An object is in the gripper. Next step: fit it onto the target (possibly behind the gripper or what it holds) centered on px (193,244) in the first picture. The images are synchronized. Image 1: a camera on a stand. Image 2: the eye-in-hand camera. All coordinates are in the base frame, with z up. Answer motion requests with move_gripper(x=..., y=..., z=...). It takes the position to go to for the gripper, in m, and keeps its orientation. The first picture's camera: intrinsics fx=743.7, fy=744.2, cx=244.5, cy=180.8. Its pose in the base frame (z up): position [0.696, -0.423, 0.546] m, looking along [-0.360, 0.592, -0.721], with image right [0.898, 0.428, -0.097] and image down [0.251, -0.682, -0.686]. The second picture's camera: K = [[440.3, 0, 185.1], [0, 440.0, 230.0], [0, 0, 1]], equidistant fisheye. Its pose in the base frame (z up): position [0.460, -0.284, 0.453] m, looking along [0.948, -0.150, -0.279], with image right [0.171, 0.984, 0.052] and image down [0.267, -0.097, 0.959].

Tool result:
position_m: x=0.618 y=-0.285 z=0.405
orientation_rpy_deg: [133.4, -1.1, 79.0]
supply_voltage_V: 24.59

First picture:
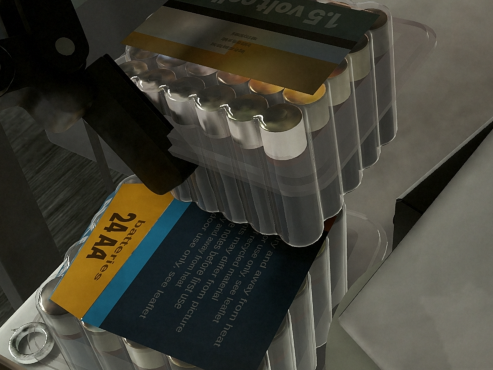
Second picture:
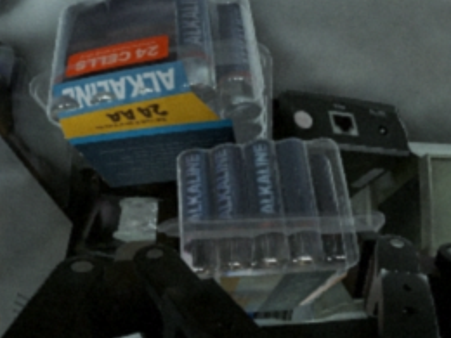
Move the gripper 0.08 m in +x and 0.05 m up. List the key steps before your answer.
Now at x=0.618 y=-0.285 z=0.405
Move by x=0.080 y=0.000 z=0.050
x: 0.618 + 0.080 = 0.698
y: -0.285 + 0.000 = -0.285
z: 0.405 + 0.050 = 0.455
So: move_gripper(x=0.698, y=-0.285, z=0.455)

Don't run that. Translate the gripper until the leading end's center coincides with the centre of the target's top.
move_gripper(x=0.607, y=-0.314, z=0.391)
